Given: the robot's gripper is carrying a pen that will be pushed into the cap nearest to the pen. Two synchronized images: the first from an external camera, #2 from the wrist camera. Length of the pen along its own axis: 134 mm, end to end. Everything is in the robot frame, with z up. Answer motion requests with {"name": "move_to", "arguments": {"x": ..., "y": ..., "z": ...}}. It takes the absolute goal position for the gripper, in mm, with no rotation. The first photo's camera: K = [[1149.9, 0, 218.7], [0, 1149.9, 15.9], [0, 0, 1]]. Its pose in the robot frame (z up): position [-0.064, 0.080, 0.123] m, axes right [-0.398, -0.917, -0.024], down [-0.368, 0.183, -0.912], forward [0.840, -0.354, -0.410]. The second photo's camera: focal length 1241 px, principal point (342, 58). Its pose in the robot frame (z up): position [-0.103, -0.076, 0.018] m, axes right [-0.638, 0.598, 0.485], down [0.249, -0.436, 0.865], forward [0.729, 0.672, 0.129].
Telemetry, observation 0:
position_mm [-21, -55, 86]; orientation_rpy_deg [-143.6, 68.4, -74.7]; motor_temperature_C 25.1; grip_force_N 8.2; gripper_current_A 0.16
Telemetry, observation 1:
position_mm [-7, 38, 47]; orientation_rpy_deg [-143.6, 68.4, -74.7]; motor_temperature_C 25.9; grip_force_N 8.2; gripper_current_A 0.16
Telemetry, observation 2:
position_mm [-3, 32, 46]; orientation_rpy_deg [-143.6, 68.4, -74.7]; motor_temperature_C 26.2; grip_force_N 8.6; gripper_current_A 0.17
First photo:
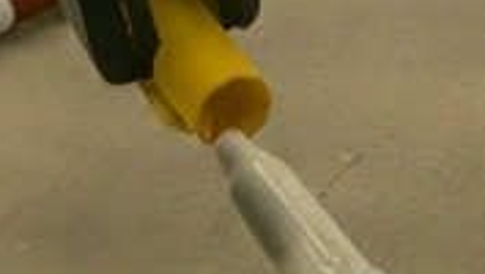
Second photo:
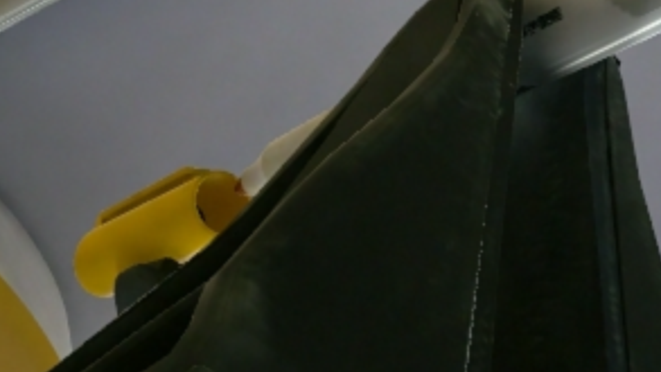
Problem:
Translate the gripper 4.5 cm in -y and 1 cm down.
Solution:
{"name": "move_to", "arguments": {"x": -3, "y": -13, "z": 36}}
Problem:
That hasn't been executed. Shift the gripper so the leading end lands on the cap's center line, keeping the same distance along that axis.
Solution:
{"name": "move_to", "arguments": {"x": -3, "y": 29, "z": 47}}
